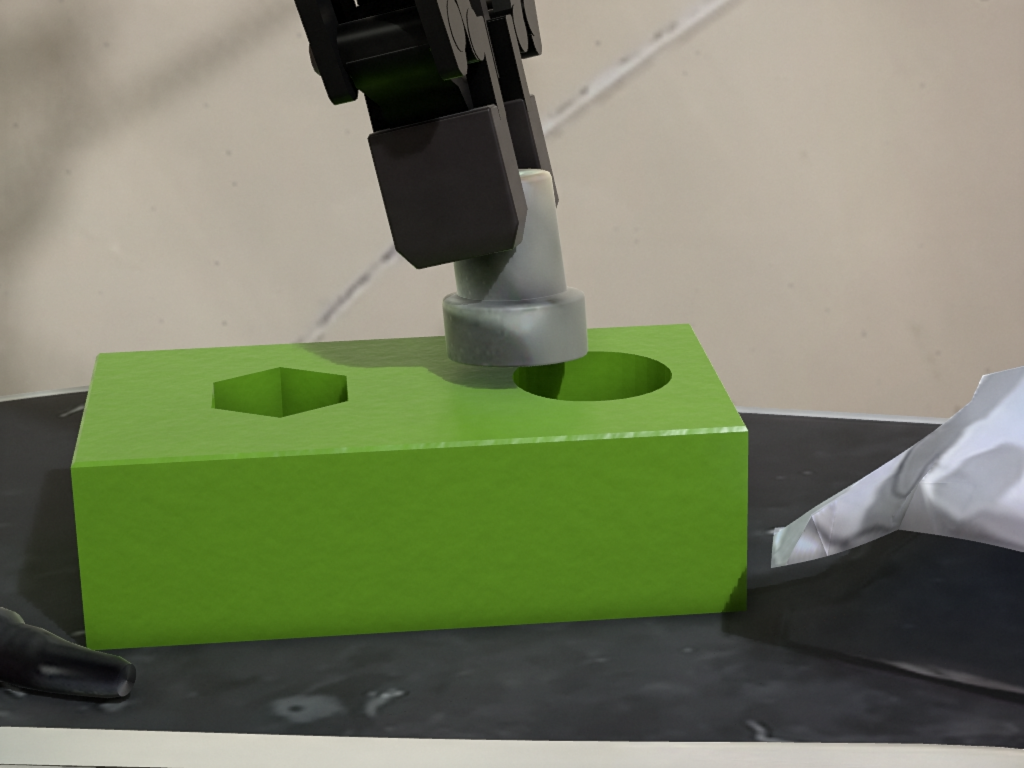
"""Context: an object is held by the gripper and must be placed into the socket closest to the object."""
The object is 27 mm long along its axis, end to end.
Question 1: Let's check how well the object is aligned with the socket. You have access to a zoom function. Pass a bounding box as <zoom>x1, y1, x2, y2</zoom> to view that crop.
<zoom>360, 150, 850, 640</zoom>
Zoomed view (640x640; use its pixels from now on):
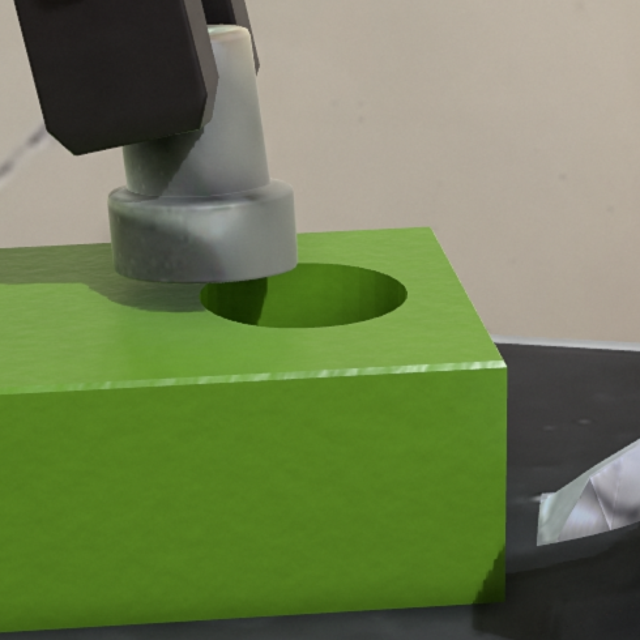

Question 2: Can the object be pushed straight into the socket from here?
No. Swing the object's upper end 8° toward the camera, pivoting on its lower end. Move the object 10.8 mm right and 1.2 mm toward the camera. Then guide it straight in.
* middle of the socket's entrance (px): (303, 294)
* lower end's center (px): (205, 268)
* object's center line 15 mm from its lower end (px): (200, 134)
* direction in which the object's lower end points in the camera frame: [0.04, 0.98, 0.18]
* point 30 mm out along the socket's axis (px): (299, 31)
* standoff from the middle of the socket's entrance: 2.8 mm
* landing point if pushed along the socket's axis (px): (206, 292)
